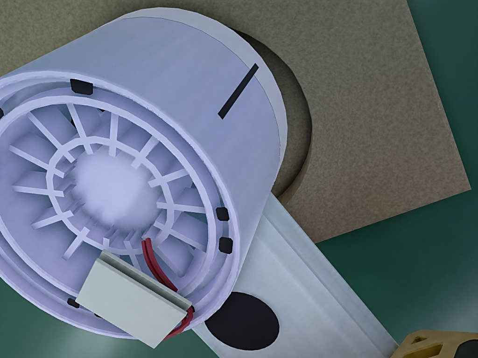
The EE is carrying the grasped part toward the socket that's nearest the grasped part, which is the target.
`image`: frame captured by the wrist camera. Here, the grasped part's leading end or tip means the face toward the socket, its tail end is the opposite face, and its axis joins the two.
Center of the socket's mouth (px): (201, 137)
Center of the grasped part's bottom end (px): (179, 119)
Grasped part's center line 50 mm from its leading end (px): (96, 213)
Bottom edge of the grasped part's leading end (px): (188, 211)
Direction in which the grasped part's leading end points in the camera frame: [0.24, -0.48, 0.84]
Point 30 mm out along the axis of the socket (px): (179, 169)
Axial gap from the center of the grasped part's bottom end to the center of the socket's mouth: 11.2 mm
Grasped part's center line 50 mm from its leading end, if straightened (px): (122, 180)
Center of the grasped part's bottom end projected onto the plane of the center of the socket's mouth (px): (187, 110)

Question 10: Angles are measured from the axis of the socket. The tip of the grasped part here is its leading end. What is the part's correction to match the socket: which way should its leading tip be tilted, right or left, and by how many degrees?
Left, 7 degrees

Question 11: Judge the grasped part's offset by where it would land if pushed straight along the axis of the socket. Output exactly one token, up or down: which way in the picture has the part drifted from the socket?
up

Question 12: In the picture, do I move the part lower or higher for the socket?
Move it lower in the picture.

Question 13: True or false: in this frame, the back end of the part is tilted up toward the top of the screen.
False
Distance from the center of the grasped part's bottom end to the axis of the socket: 9.4 mm
